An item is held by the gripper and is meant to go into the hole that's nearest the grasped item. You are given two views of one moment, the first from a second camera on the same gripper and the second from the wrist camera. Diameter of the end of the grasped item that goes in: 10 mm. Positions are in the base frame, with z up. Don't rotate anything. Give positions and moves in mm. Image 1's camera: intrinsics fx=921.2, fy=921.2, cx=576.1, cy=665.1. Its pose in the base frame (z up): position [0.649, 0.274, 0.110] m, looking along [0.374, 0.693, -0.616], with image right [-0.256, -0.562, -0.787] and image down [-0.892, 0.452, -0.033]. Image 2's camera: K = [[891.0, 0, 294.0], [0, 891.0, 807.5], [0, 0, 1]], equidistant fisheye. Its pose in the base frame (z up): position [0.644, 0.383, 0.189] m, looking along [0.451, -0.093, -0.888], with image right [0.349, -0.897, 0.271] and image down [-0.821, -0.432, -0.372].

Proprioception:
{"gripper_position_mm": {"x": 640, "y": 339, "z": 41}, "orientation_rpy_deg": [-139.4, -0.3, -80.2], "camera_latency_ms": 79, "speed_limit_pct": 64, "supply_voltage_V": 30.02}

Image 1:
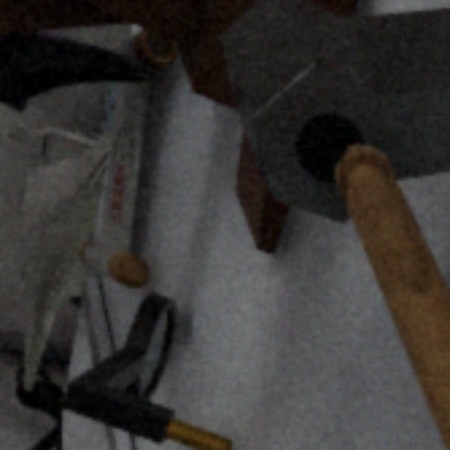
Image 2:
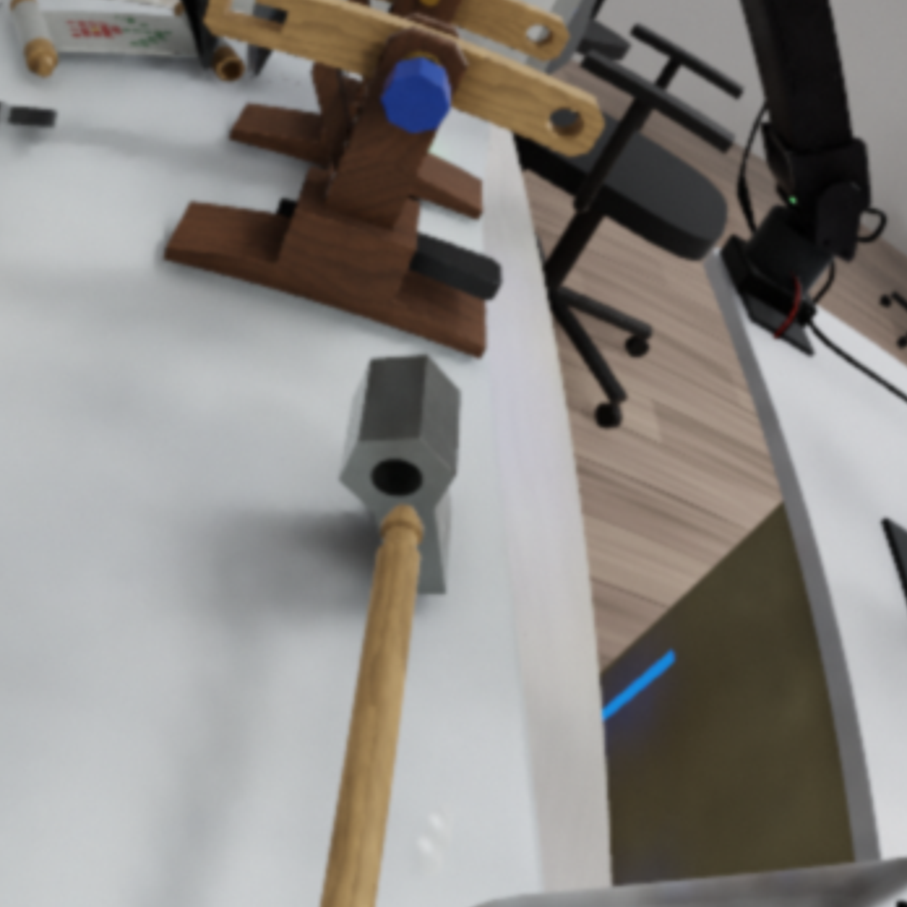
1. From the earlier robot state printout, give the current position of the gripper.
{"x": 640, "y": 339, "z": 41}

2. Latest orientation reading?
[-139.4, -0.3, -80.2]

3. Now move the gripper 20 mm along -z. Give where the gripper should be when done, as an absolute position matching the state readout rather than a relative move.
{"x": 640, "y": 339, "z": 21}
